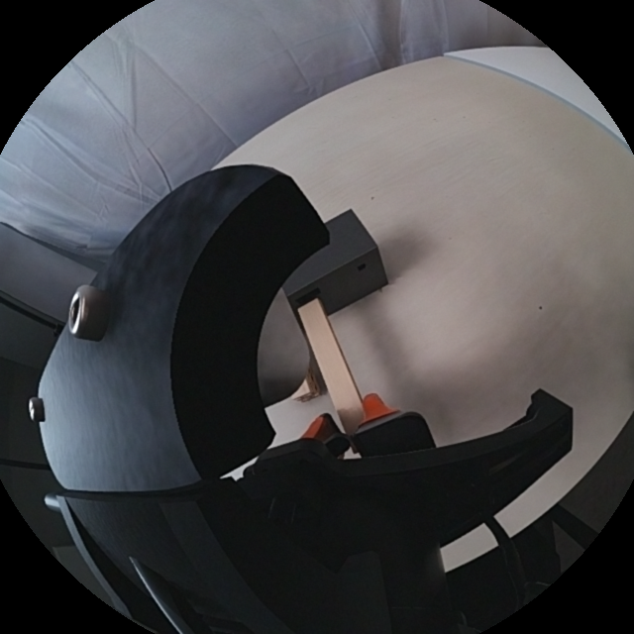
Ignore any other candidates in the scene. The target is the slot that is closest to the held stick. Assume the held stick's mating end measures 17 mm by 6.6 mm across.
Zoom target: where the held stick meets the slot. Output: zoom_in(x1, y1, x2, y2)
zoom_in(250, 280, 360, 390)
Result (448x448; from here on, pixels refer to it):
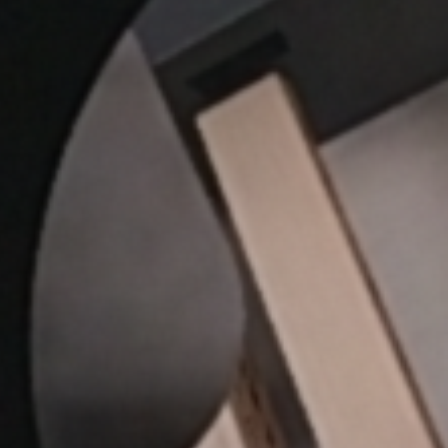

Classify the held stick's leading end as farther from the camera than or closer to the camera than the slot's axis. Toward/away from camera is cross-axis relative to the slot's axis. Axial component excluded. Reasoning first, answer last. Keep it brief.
Leading end at (242, 98), slot at (240, 65)
Gap along the axis ≈ 2.8 mm
Pushed straight in, it lands at (237, 86)
Its miss has a component of 18.5 px farther from the camera
Scale that way ≈ 2.86 px/mm
Offset = 18.5 / 2.86 = 6.5 mm
Final answer: farther

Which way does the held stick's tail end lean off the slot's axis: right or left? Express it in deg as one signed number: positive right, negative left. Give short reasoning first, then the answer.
Leading end at (242, 98)
50 mm back along its center line: (344, 354)
If it were straight, that would be at (344, 354)
The difference has a component of 0.1 px right
At about 6.26 px/mm, that's 0.1 / 6.26 = 0.0 mm
Its tail end leans asin(0.0 / 50) = 0° that way
Final answer: 0

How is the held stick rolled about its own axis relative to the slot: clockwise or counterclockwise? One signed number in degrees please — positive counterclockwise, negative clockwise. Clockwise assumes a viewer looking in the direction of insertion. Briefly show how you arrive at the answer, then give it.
Across its leading end, its midline runs from (202, 121) to (282, 76)
Matched to the slot, that would run from (202, 121) to (283, 76)
So it's rolled about 1° counterclockwise
Final answer: 1
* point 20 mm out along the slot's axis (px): (279, 161)
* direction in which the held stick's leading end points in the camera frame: [-0.34, -0.84, 0.43]
